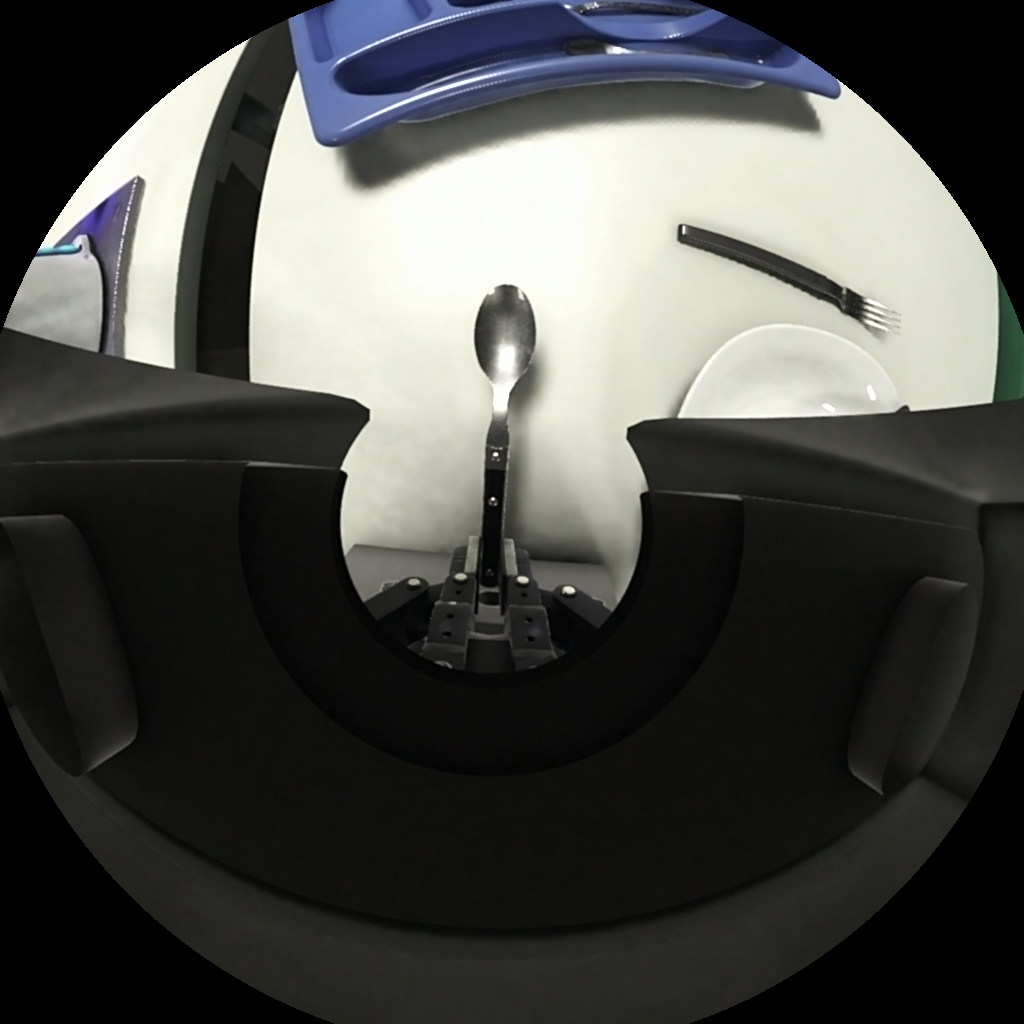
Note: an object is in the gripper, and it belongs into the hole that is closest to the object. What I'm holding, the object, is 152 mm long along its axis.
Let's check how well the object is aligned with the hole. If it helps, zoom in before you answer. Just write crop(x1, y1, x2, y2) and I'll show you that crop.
crop(420, 520, 540, 640)
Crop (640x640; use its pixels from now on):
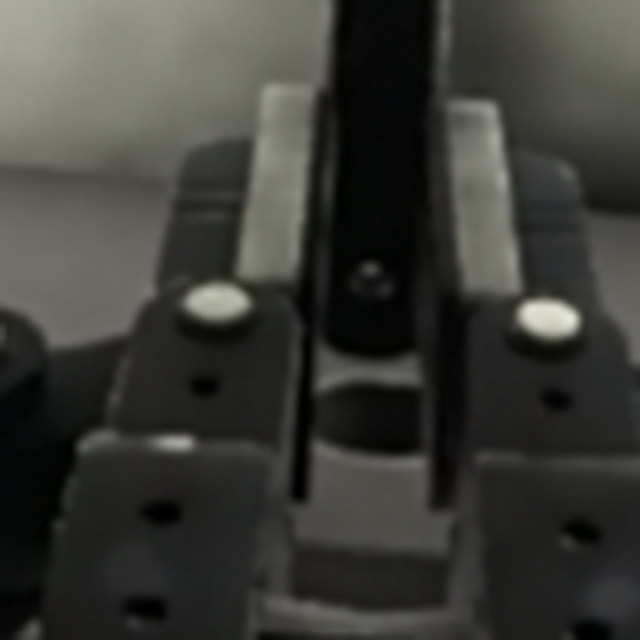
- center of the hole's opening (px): (383, 418)
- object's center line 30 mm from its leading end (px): (382, 101)
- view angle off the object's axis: 54.4°
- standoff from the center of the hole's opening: 9 mm
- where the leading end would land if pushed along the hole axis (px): (366, 430)
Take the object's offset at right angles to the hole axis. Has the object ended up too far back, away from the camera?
No
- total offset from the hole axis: 3 mm
